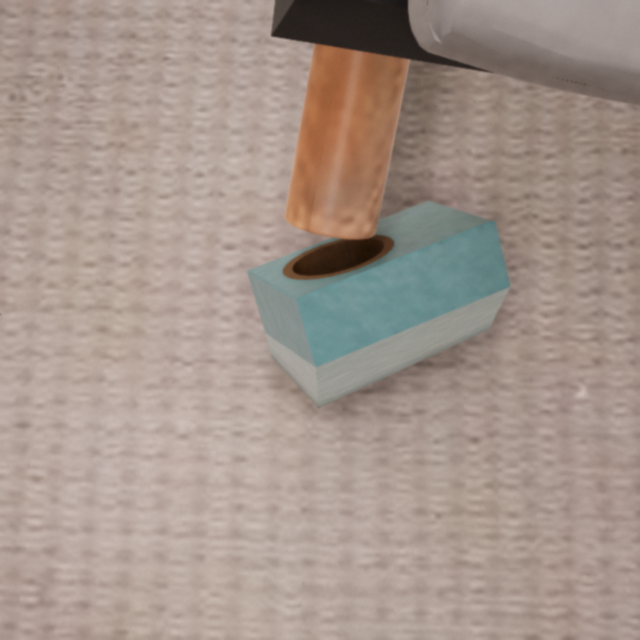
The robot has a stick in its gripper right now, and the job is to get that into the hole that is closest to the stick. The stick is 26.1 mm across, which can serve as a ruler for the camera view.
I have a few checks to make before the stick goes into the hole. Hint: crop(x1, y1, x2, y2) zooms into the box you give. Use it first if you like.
crop(180, 20, 460, 300)
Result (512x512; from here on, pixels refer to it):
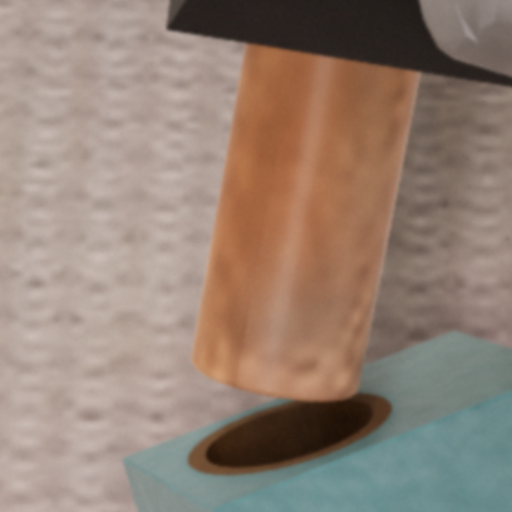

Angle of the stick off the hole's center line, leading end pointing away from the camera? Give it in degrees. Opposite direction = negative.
-1

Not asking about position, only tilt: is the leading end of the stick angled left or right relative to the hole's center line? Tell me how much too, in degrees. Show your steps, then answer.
Leading end at (274, 377)
30 mm back along its center line: (309, 185)
If it were straight, that would be at (222, 190)
The difference has a component of 85.7 px right
At about 6.71 px/mm, that's 85.7 / 6.71 = 12.8 mm
Its back end leans asin(12.8 / 30) = 25° that way, so its leading end points left
=> left, 25°

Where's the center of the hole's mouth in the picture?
(289, 432)

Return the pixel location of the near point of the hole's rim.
(296, 458)

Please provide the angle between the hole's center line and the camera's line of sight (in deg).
73°

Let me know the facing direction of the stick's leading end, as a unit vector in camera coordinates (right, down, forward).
[-0.17, 0.94, 0.30]

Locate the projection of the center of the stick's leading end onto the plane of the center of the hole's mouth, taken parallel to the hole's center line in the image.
(289, 432)
